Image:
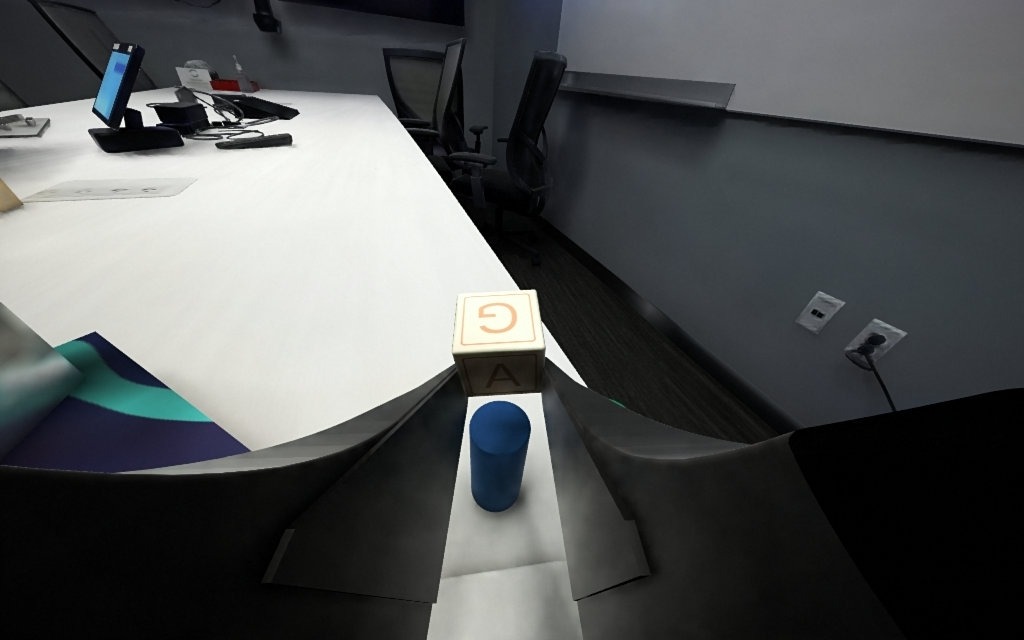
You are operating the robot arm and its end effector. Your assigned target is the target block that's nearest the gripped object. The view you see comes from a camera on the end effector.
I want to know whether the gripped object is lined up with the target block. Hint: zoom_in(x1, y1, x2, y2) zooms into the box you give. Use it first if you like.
zoom_in(370, 260, 640, 530)
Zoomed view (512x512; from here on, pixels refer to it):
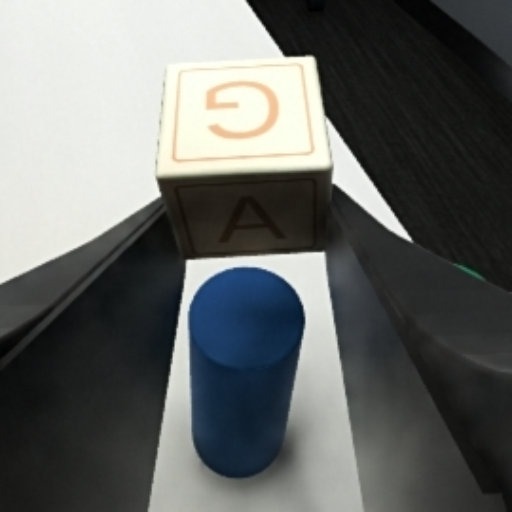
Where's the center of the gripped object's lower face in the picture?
[252, 200]
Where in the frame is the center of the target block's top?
[247, 313]
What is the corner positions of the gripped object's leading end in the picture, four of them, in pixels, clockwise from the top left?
[185, 154], [314, 147], [329, 253], [180, 263]
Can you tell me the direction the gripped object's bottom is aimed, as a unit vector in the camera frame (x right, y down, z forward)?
[0.02, 0.67, 0.74]
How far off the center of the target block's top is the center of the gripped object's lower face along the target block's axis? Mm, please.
33 mm
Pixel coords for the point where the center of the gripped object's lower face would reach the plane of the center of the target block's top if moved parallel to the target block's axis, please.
[246, 291]
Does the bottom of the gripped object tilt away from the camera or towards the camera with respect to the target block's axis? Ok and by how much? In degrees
Away, 10°
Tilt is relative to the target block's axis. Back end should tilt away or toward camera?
away
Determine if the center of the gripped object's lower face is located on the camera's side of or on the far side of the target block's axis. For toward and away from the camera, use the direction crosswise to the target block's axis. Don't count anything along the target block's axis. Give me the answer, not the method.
Far side
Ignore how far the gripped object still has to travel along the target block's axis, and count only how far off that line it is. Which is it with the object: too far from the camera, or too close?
Too far from the camera, 6 mm.
